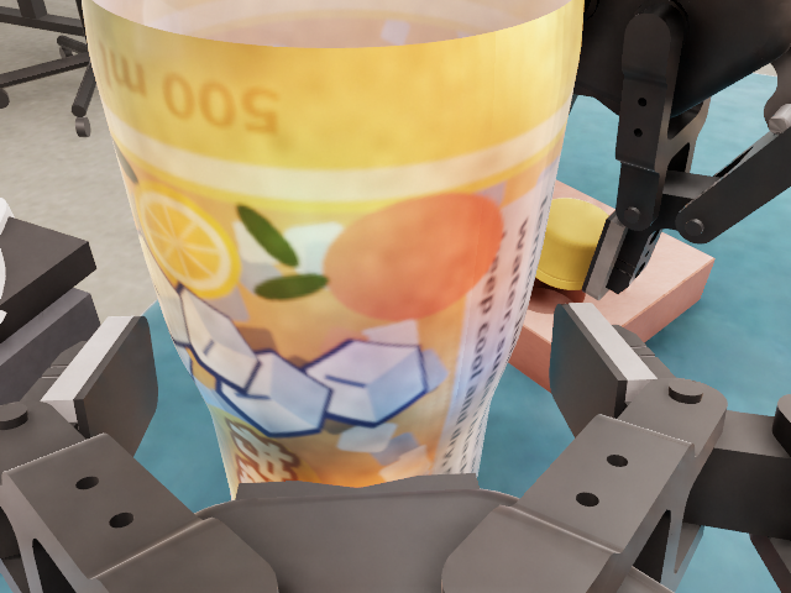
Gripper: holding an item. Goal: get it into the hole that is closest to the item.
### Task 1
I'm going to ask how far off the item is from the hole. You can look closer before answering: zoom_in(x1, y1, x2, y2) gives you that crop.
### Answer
zoom_in(410, 170, 610, 370)
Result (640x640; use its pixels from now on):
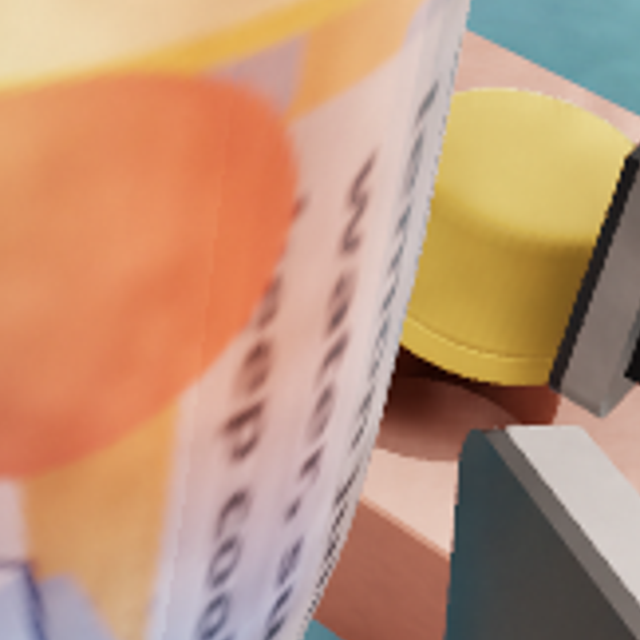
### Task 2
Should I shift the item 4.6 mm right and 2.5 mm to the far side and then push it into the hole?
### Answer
Not yet. That move goes the wrong way. Swing the item's top 6° left and 3° to the far side, pivoting on its bottom. Shift the item 4.6 mm left and 2.5 mm to the far side. Then guide it straight in.
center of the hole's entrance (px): [430, 379]
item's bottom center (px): [486, 296]
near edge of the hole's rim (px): [414, 458]
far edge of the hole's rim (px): [446, 306]
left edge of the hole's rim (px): [304, 355]
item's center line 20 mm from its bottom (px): [533, 162]
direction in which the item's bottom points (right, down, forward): [-0.11, 0.72, 0.69]
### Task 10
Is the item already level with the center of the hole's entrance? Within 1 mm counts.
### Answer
no
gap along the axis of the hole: 15.6 mm
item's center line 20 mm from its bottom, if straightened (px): [515, 154]
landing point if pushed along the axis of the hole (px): [465, 398]
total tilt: 7°
